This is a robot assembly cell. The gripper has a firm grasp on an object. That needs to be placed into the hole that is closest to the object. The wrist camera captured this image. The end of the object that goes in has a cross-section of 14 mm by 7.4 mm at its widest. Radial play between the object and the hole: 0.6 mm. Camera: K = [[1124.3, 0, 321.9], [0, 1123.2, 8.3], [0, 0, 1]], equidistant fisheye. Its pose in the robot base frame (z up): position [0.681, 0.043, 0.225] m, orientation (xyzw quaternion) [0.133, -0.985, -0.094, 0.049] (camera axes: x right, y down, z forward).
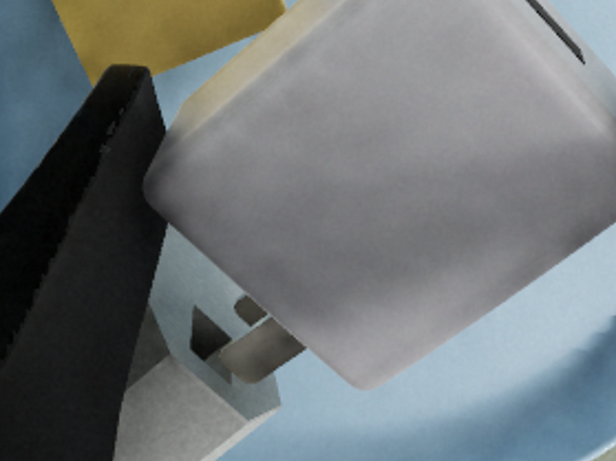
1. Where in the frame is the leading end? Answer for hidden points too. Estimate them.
[239, 344]
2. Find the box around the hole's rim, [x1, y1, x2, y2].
[190, 303, 231, 385]
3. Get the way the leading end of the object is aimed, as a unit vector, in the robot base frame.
[0.50, 0.84, -0.23]
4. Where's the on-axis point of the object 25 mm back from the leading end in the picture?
[362, 255]
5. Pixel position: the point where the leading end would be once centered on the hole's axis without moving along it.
[230, 327]
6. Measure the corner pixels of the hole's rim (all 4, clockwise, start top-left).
[193, 303], [231, 337], [231, 385], [190, 349]
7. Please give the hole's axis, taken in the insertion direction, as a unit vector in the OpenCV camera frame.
[-0.74, 0.67, 0.08]
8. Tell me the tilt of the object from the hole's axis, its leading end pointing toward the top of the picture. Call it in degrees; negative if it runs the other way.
4
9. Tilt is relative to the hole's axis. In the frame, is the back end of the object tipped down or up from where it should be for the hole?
down
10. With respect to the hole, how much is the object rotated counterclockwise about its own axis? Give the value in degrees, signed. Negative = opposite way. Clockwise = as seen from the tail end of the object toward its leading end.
0
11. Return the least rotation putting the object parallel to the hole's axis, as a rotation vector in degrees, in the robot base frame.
[11, -7, -1]
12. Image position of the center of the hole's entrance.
[211, 343]
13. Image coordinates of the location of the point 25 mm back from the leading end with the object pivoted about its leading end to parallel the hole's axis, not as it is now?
[363, 239]
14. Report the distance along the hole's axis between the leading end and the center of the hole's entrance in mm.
4.1 mm
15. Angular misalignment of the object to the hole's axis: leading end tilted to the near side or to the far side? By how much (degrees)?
13 deg to the far side
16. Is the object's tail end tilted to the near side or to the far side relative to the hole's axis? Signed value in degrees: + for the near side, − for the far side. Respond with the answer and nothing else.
13
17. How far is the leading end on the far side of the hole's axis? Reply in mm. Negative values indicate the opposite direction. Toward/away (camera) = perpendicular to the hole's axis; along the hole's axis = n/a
-2.1
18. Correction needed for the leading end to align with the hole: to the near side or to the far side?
far side
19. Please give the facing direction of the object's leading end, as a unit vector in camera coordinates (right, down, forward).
[-0.72, 0.62, 0.31]
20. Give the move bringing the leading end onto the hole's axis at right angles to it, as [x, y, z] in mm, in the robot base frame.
[1.6, -1.0, -3.0]
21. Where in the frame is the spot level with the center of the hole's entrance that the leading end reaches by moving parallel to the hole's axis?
[220, 360]
